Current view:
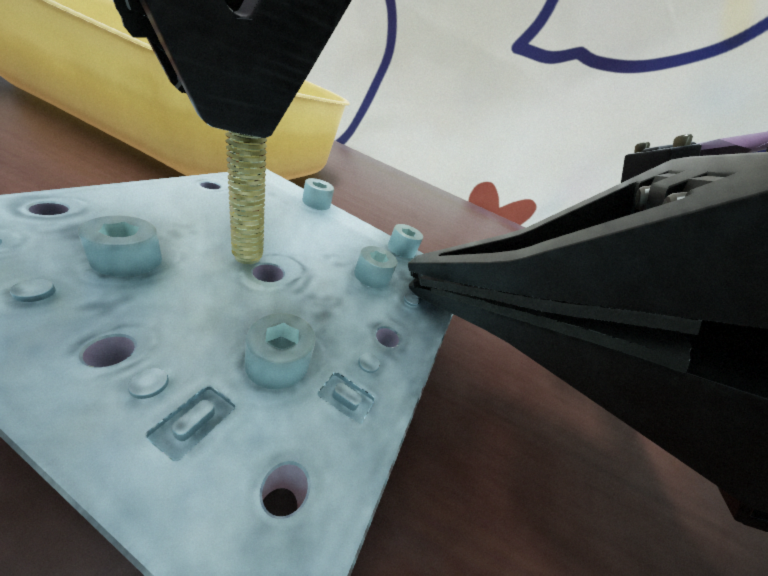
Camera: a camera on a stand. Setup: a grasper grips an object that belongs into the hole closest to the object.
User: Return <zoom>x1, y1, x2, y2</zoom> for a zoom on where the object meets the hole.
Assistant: <zoom>190, 130, 350, 290</zoom>
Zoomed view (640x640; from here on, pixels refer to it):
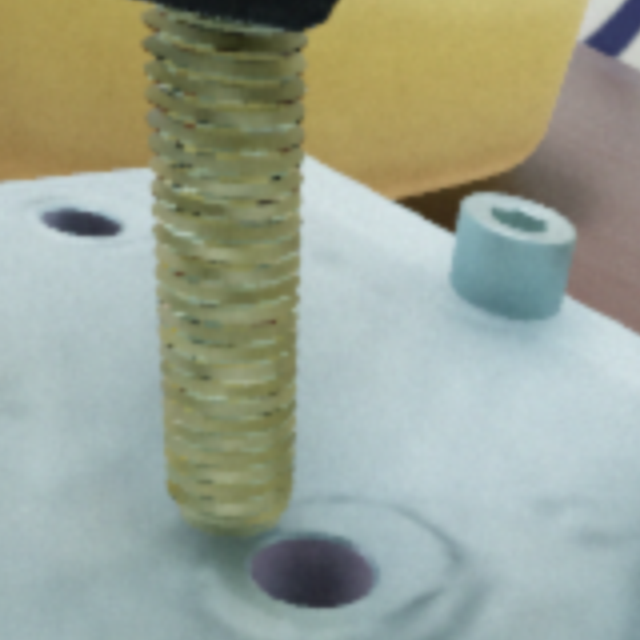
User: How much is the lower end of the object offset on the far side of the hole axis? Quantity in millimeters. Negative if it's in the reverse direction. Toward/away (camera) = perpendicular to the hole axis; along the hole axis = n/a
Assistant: 3.5
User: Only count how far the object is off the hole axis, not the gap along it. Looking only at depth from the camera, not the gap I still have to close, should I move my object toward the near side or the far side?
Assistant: Toward the near side.
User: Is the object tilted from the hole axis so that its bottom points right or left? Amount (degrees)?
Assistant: right, 2 deg
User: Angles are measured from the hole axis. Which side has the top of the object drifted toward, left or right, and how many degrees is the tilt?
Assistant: Left, 2°
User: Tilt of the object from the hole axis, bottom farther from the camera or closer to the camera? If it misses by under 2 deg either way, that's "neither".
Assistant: neither
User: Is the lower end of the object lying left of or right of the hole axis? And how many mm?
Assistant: left, 5.3 mm
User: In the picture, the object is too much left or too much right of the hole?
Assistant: Too much left
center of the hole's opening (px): (314, 568)
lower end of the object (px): (234, 514)
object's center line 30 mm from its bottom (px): (230, 56)
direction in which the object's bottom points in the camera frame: [-0.29, 0.75, 0.59]
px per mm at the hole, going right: 15.4
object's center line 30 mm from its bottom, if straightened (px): (253, 61)
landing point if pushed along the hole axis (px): (233, 532)
